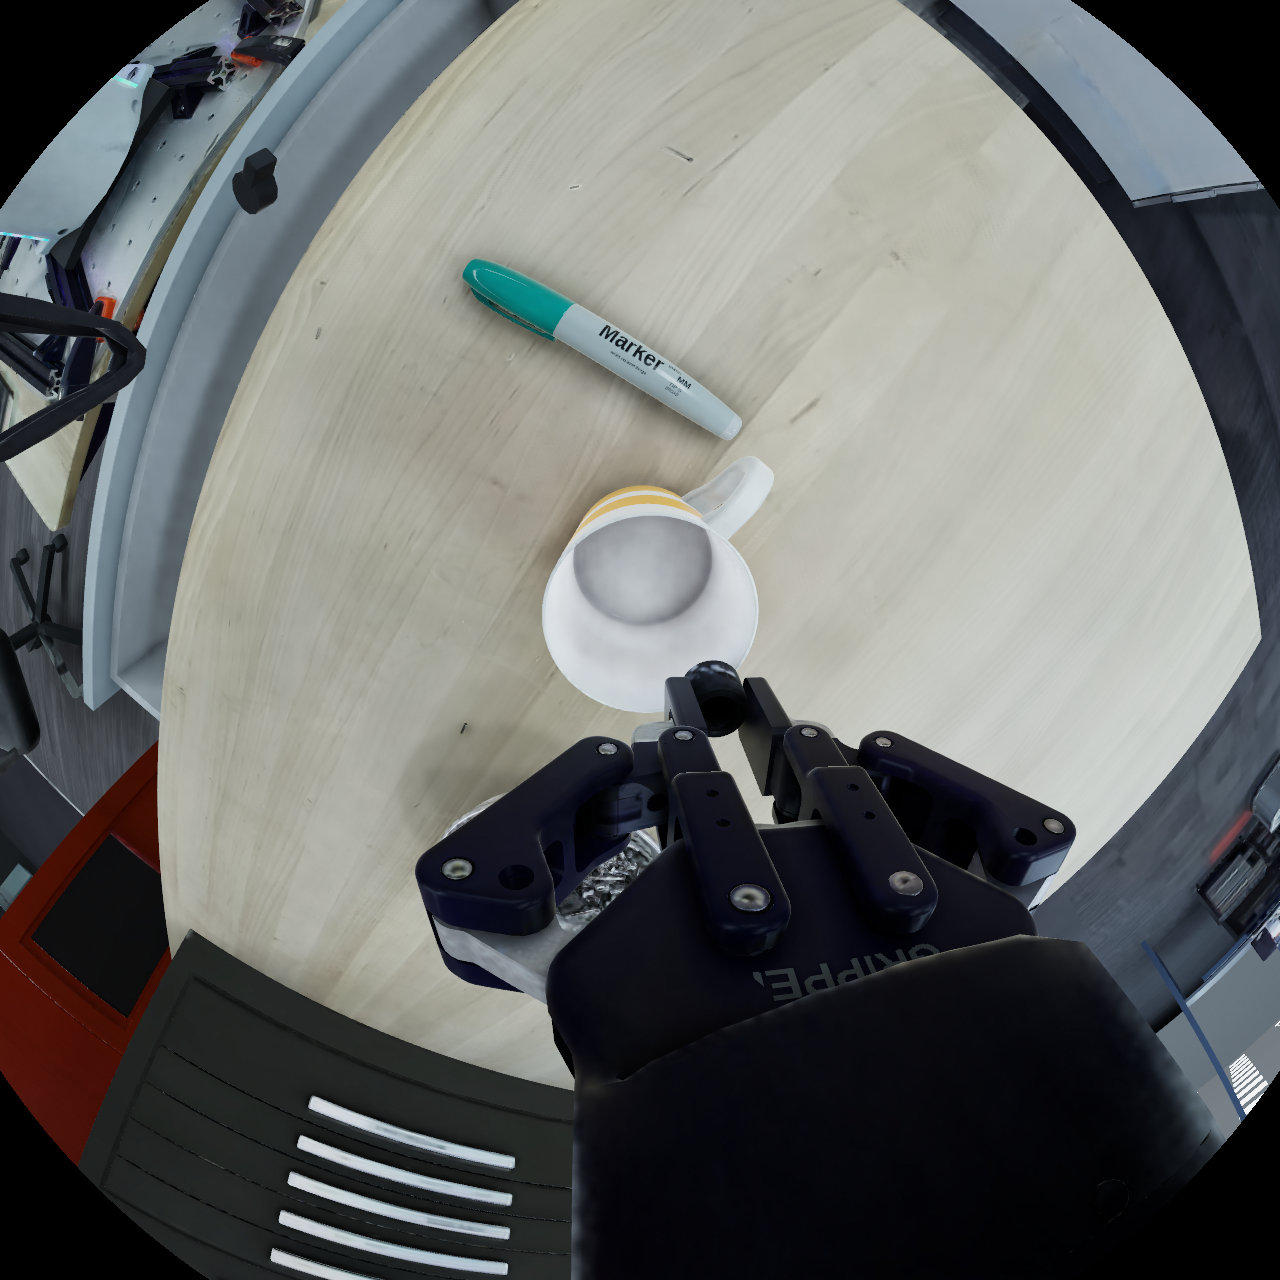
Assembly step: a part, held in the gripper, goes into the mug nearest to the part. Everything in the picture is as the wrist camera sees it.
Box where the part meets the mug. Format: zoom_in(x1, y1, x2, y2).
zoom_in(470, 420, 930, 880)
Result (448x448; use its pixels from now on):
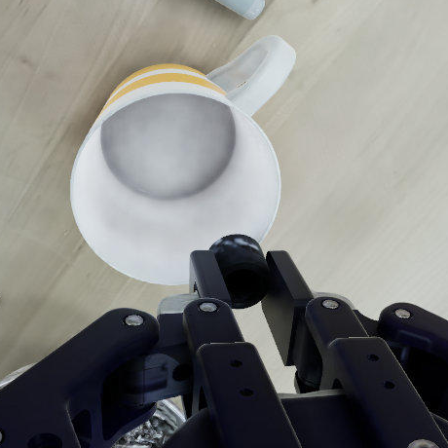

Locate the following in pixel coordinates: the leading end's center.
[234, 259]

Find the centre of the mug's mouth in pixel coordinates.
[176, 195]

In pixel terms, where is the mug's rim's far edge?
[196, 280]

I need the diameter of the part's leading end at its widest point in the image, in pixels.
58 px

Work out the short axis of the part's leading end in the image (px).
48 px

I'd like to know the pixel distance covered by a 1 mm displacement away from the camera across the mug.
2.7

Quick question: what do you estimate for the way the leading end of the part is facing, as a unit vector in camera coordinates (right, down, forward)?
[-0.03, -0.44, 0.90]

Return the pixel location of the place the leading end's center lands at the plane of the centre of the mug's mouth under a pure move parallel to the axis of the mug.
[231, 251]

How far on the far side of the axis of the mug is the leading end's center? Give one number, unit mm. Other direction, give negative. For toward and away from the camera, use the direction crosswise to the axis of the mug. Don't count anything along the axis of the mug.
25.9

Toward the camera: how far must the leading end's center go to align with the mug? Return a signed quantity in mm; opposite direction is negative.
25.9

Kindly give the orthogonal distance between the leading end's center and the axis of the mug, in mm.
29.8 mm
